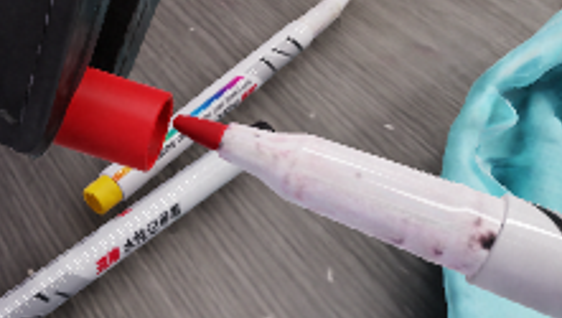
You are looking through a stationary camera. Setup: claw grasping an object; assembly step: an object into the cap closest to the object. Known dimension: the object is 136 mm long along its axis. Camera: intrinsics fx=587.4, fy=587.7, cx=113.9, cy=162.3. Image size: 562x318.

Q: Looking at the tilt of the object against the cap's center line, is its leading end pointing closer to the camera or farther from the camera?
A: farther

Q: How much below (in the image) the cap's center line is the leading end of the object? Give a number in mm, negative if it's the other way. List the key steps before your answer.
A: Leading end at (173, 120), cap at (159, 133)
Gap along the axis ≈ 1.4 mm
Pushed straight in, it lands at (163, 117)
Its miss has a component of 17.0 px up in the image
Scale that way ≈ 7.86 px/mm
Offset = 17.0 / 7.86 = 2.2 mm
So: -2.2

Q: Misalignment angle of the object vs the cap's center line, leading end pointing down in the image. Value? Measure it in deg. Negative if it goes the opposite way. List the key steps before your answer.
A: Leading end at (173, 120)
30 mm back along its center line: (423, 214)
If it were straight, that would be at (422, 197)
The difference has a component of 16.7 px down in the image
At about 9.11 px/mm, that's 16.7 / 9.11 = 1.8 mm
Its tail end leans asin(1.8 / 30) = 3° that way, so its leading end points up in the image
So: -3

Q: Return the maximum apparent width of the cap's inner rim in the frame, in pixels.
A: 71

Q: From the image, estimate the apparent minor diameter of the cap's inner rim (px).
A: 13

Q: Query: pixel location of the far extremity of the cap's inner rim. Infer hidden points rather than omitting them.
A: (165, 135)

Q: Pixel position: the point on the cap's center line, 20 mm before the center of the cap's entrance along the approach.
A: (315, 183)

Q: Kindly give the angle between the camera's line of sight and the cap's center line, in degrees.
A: 79

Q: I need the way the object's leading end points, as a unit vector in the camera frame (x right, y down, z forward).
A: [-0.86, -0.36, 0.37]
